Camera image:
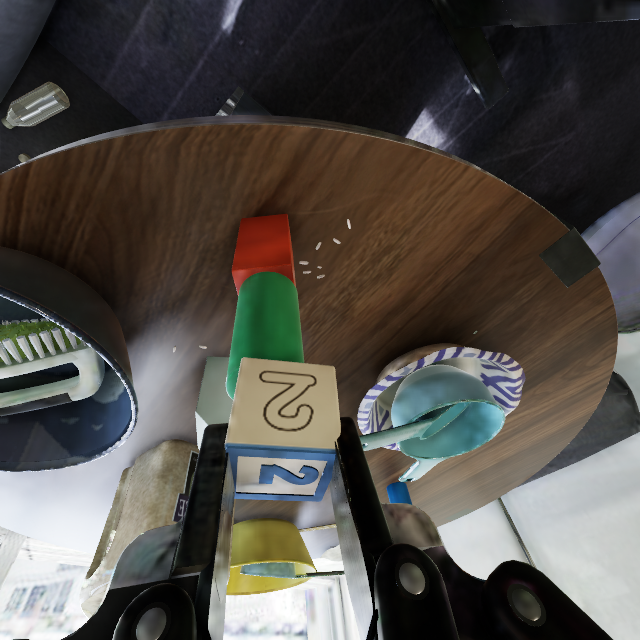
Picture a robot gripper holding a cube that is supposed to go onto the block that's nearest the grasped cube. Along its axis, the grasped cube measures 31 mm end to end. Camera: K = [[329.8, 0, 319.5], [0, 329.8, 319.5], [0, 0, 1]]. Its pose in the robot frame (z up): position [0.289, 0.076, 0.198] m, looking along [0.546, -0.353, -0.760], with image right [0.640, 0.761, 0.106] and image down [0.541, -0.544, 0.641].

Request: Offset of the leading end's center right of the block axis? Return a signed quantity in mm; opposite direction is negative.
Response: +6.2
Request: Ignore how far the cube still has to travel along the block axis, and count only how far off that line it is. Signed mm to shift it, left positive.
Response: 6.2 mm
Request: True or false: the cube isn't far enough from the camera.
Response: True
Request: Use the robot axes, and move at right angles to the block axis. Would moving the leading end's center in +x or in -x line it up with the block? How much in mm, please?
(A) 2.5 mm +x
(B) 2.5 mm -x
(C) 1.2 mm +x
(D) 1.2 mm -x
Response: B
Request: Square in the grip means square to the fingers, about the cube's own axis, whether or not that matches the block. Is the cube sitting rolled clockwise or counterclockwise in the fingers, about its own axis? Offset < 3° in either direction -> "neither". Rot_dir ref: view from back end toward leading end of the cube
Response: clockwise
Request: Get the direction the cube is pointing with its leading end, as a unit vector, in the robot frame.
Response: [0.05, 0.05, -1.00]
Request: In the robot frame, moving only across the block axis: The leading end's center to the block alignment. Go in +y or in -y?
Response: -y
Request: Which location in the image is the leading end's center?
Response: (284, 389)
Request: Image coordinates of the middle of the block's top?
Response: (266, 389)
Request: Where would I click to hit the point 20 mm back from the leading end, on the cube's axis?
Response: (281, 441)
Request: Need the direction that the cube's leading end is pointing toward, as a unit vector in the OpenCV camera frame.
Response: [-0.04, -0.64, 0.77]
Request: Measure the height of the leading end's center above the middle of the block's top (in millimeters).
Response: 2.4
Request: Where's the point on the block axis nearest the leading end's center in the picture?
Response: (266, 394)
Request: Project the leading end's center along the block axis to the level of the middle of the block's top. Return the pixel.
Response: (283, 384)
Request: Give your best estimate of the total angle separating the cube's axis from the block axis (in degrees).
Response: 4
